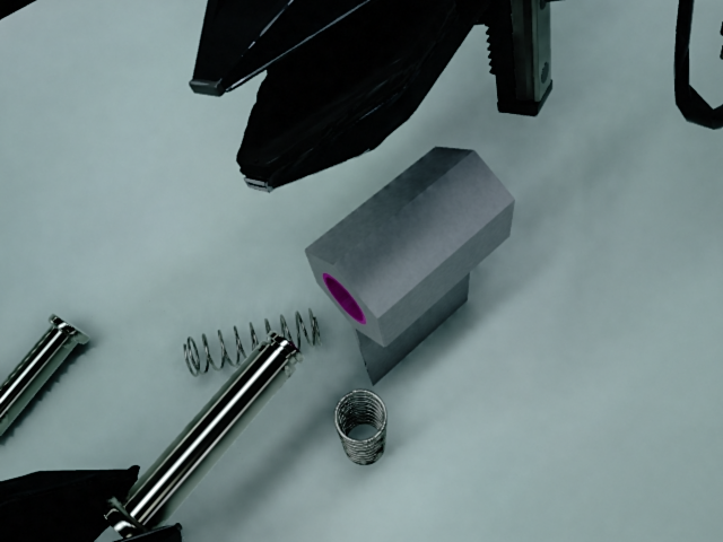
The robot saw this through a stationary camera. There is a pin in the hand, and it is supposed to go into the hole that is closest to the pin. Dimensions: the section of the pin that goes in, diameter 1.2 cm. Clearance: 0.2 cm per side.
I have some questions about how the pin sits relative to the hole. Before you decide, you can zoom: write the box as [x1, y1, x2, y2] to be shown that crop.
[70, 212, 400, 542]
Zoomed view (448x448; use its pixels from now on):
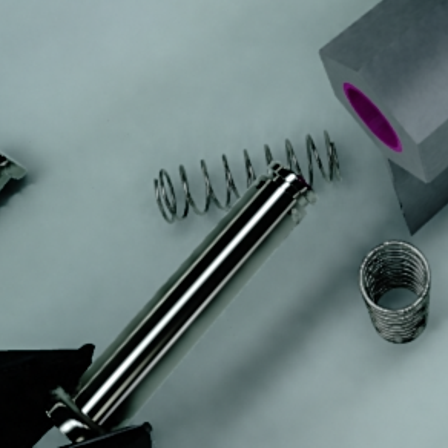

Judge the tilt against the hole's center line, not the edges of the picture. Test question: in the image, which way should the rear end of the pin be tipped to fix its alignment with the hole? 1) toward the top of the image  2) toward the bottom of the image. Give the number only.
1

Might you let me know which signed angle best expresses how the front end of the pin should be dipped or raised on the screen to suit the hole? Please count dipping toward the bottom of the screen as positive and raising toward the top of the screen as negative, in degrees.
+9°

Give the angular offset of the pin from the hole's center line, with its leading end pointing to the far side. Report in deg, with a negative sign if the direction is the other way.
1

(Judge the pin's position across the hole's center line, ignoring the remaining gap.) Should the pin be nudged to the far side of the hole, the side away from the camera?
Yes

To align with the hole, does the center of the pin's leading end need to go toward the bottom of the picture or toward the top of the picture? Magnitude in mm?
0.3 mm down
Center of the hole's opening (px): [372, 117]
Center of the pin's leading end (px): [297, 178]
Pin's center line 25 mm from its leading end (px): [209, 279]
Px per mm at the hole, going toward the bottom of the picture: 4.8
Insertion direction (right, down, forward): [0.74, -0.61, 0.27]
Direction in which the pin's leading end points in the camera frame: [0.63, -0.72, 0.29]
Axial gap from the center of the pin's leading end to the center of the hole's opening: 20.4 mm
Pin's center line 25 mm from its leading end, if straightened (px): [194, 264]
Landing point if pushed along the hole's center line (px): [374, 114]
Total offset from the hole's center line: 3.5 mm
